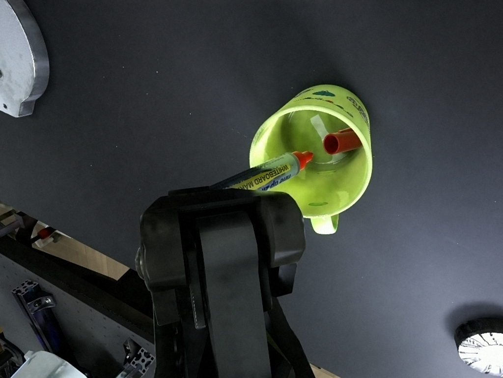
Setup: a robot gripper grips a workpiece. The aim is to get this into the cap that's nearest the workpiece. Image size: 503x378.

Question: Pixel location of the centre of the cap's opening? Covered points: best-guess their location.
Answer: (330, 144)
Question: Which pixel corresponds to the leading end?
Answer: (312, 153)
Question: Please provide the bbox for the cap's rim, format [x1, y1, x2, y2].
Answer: [324, 135, 338, 153]
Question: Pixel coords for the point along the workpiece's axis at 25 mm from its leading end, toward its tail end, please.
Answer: (292, 163)
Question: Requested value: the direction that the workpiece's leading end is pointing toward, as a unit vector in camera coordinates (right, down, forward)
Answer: [0.72, -0.36, 0.59]
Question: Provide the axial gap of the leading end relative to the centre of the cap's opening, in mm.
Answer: 31
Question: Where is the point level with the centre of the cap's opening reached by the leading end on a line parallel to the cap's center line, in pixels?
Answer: (338, 147)
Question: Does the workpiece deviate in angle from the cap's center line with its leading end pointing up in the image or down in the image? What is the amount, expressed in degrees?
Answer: 8.6° up
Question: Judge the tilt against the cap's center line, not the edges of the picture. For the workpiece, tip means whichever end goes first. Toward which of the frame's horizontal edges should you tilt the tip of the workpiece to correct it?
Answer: Toward the bottom edge
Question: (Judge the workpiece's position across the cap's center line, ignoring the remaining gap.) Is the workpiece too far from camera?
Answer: No
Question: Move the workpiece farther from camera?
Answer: Yes
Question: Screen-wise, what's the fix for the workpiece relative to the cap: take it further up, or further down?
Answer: Take it further up on the screen.
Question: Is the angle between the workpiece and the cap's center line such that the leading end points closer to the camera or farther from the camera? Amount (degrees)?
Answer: 6.1° farther
